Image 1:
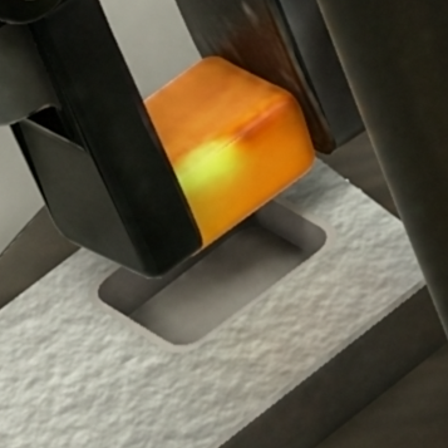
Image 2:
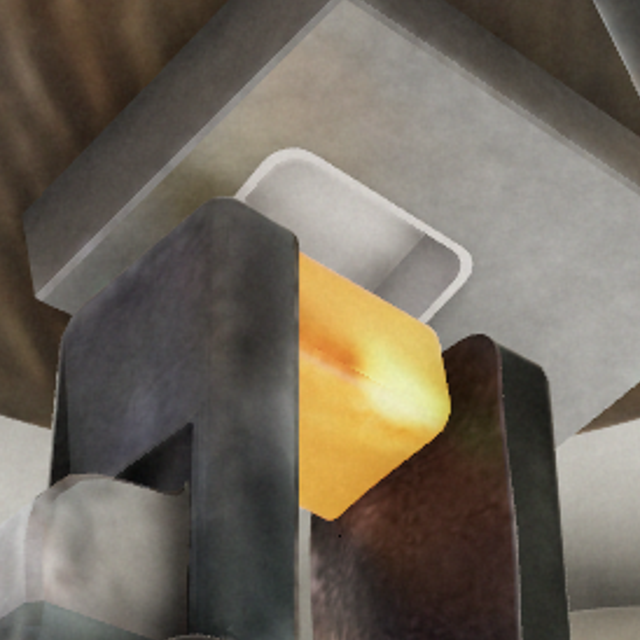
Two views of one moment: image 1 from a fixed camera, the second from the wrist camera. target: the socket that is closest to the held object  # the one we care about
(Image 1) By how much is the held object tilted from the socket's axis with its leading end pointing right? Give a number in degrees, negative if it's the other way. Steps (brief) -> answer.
Leading end at (213, 196)
10 mm back along its center line: (186, 134)
If it were straight, that would be at (188, 137)
The difference has a component of 1.3 px left
At about 8.81 px/mm, that's 1.3 / 8.81 = 0.1 mm
Its back end leans asin(0.1 / 10) = 1° that way, so its leading end points right
=> 1
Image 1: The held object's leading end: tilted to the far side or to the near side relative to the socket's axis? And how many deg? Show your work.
Leading end at (213, 196)
10 mm back along its center line: (186, 134)
If it were straight, that would be at (188, 137)
The difference has a component of 3.5 px to the far side
At about 5.99 px/mm, that's 3.5 / 5.99 = 0.6 mm
Its back end leans asin(0.6 / 10) = 3° that way, so its leading end points to the near side
=> Near side, 3°
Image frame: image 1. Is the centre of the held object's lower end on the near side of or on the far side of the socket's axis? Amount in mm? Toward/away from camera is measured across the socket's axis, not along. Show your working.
Image 1: leading end at (213, 196), socket at (211, 264)
Image 2: leading end at (297, 328), socket at (324, 274)
Let g be the gap along the axis, d the offset away from image 1's camera, and s the offset to the right in image 1
s ≈ 3.3 mm
In image 1 it looks 7.1 mm out along the axis: 0.72 g + 0.7 d = 7.1
In image 2 it looks -3.3 mm across the axis (right is positive): -0.97 d - 0.25 s = -3.3
Solving: g = 7.4 mm, d = 2.6 mm
=> Far side, 2.6 mm
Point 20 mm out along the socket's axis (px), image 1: (161, 147)
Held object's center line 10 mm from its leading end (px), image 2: (317, 422)
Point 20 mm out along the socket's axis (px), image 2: (376, 449)
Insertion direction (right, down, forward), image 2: [-0.23, -0.72, 0.66]
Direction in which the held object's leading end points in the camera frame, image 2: [-0.19, -0.75, 0.63]
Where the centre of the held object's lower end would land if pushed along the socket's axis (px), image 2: (280, 266)
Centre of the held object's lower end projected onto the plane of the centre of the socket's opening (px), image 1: (231, 239)
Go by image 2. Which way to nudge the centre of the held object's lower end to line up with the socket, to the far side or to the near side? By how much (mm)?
Far side, 2.5 mm
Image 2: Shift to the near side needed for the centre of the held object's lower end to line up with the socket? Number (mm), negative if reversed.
-2.5
